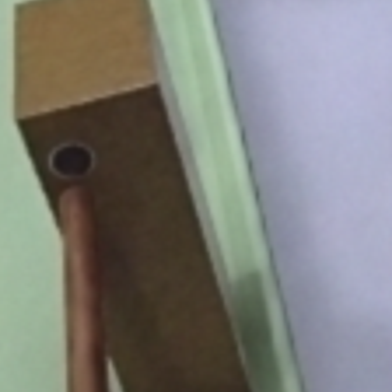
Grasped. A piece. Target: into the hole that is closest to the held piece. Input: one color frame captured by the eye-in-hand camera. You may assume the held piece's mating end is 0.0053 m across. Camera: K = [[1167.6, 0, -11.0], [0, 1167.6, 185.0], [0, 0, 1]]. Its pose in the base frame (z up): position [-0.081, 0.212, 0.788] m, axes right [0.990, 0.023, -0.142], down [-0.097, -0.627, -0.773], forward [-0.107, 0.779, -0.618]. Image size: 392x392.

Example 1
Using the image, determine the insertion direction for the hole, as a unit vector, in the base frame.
[0.00, 1.00, 0.00]

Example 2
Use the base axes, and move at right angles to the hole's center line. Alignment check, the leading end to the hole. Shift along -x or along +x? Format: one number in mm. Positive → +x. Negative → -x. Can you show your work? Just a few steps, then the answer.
Move right ≈ -0.5 mm, along [1.00, 0.00, -0.05]
Move to the far side ≈ -6.0 mm, along [-0.05, 0.00, -1.00]
x: -0.5 × 1.0 + -6.0 × -0.05 = -0.2 mm
So: -0.2

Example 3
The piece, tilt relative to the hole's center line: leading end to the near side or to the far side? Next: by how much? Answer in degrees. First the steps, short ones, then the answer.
If it were straight, the piece would be seen about 39° from end-on
It's seen about 36° from end-on
Its rear end leans 39 - 36 = 3° to the near side, so its leading end points to the far side
So: Far side, 3 degrees

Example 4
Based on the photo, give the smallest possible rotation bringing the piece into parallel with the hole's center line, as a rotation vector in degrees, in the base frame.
[4, 0, 0]

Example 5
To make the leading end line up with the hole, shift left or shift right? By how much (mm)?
Left, 0.5 mm

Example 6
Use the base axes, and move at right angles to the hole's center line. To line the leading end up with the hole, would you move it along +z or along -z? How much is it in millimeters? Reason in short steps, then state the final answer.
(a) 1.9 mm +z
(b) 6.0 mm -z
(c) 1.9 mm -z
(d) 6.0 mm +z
Move right ≈ -0.5 mm, along [1.00, 0.00, -0.05]
Move to the far side ≈ -6.0 mm, along [-0.05, 0.00, -1.00]
z: -0.5 × -0.05 + -6.0 × -1.0 = 6.0 mm
So: d

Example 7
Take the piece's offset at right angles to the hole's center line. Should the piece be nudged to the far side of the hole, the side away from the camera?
No

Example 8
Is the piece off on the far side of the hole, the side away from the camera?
Yes

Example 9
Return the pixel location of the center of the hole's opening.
(72, 161)

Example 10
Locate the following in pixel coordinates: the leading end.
(77, 197)

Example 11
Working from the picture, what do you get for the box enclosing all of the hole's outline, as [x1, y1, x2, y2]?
[52, 145, 92, 176]

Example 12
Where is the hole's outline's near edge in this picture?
(71, 144)

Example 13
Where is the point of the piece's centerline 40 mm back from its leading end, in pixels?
(88, 381)

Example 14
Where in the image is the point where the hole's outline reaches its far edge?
(73, 176)

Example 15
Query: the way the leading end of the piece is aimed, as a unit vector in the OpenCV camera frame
[0.03, -0.57, 0.82]

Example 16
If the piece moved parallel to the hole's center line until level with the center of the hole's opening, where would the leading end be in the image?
(77, 191)
